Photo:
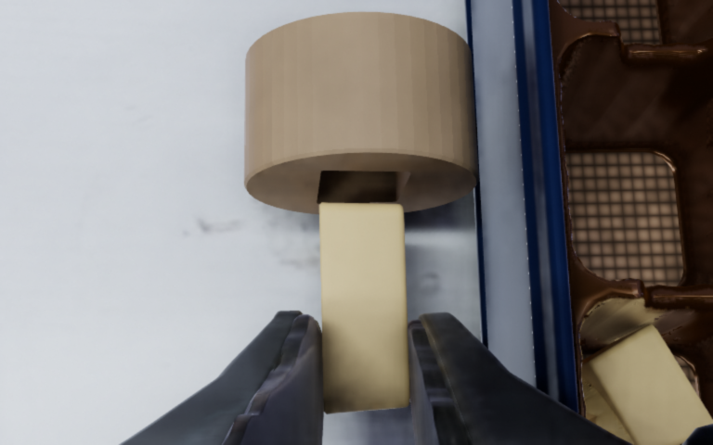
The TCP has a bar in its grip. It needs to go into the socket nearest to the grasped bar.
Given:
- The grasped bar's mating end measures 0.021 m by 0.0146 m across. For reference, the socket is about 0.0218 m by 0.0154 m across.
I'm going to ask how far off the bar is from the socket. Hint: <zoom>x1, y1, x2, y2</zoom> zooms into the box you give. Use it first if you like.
<zoom>230, 105, 570, 445</zoom>
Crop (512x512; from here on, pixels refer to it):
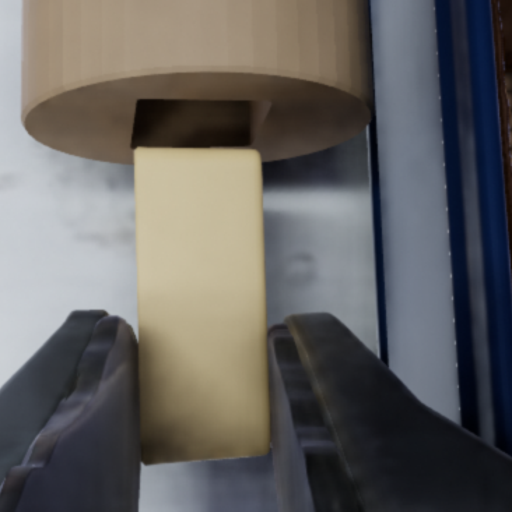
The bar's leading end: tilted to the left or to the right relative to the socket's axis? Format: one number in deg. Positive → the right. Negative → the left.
-1
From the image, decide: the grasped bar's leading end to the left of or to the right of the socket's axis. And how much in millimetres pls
0.2 mm left
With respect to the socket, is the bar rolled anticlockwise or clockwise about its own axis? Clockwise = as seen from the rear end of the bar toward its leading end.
anticlockwise
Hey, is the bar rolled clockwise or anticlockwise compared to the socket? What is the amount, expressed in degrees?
4° anticlockwise
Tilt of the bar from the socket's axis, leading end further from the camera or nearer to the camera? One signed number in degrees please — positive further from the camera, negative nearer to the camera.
-7
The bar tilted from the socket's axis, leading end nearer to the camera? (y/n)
yes
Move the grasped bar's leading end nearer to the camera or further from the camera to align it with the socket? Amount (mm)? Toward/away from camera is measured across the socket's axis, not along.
2.1 mm nearer
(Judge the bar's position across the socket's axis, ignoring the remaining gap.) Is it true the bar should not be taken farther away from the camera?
Yes
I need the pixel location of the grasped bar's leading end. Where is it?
(196, 154)
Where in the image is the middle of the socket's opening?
(197, 125)
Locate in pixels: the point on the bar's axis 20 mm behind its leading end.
(202, 321)
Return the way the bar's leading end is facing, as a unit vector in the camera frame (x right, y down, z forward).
[-0.03, -0.99, 0.11]
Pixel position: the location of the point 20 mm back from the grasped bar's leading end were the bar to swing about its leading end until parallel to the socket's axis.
(200, 319)
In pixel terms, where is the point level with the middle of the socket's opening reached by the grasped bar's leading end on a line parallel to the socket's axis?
(196, 130)
